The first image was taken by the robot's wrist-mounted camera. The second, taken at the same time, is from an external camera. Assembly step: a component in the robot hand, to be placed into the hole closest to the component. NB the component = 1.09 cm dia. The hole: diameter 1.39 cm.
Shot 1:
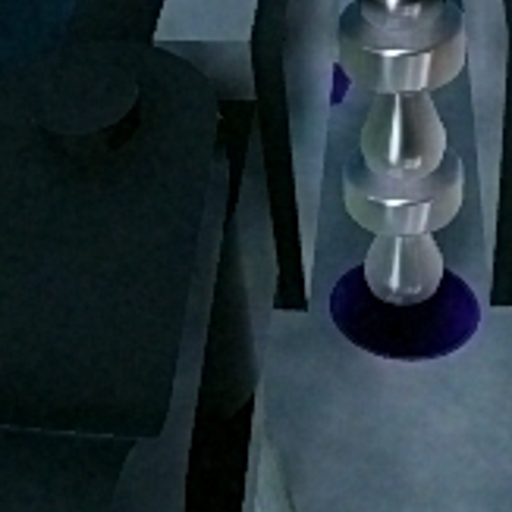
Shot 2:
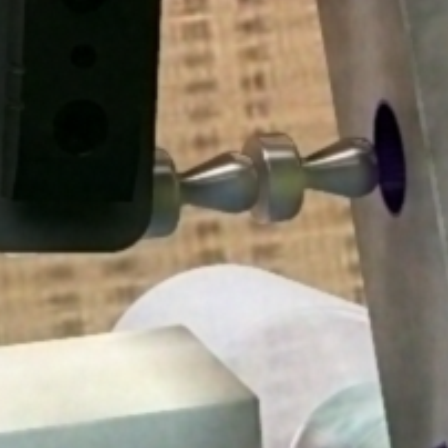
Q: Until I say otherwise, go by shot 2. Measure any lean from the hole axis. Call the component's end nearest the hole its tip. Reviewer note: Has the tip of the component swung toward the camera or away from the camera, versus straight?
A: The tip has swung 6° away from the camera.
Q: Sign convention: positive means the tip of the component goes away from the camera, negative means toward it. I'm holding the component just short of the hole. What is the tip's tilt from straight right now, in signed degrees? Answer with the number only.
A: 6
